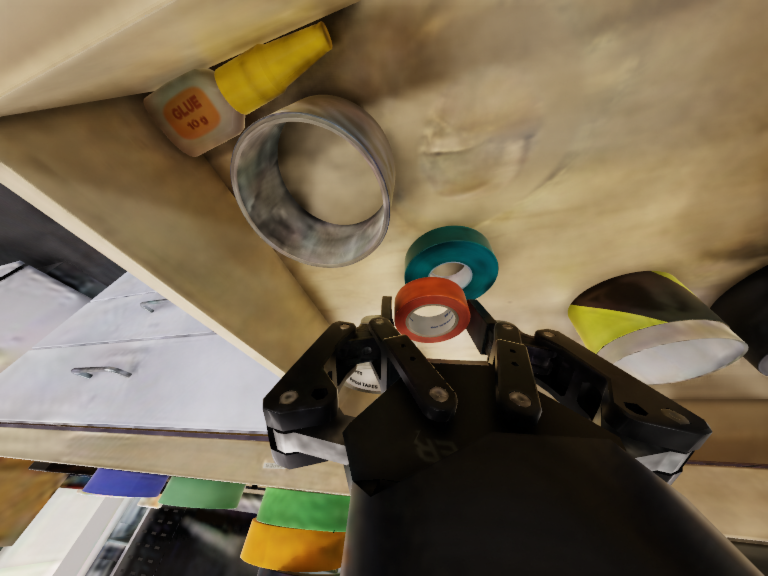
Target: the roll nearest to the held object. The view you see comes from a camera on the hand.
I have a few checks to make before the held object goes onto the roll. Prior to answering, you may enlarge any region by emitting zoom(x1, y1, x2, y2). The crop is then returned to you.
zoom(300, 130, 550, 380)
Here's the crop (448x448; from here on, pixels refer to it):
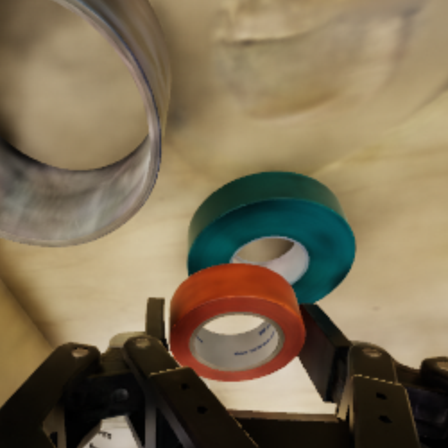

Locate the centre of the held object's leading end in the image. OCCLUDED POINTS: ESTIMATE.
[231, 309]

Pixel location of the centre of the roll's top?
[268, 266]

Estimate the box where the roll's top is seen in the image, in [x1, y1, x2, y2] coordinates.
[186, 198, 355, 316]

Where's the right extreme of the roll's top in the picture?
[357, 255]

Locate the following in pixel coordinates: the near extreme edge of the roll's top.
[263, 199]

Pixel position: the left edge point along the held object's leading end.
[170, 317]

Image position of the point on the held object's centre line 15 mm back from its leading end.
[235, 336]

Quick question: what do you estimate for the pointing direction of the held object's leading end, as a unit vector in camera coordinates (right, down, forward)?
[0.05, -0.67, 0.74]

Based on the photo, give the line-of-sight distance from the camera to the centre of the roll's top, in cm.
18.8 cm

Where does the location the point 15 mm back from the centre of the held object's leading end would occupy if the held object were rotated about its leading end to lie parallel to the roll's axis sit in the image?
[233, 338]

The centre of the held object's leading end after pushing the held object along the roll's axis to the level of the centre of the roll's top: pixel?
[228, 274]

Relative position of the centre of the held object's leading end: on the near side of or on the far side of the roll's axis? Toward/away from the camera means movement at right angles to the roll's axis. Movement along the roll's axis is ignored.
far side

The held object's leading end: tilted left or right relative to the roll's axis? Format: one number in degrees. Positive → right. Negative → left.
-3

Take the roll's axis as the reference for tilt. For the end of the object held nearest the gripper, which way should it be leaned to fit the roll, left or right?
left

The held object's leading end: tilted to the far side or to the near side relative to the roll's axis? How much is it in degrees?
far side, 4 degrees

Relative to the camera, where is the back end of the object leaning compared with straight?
Toward the camera
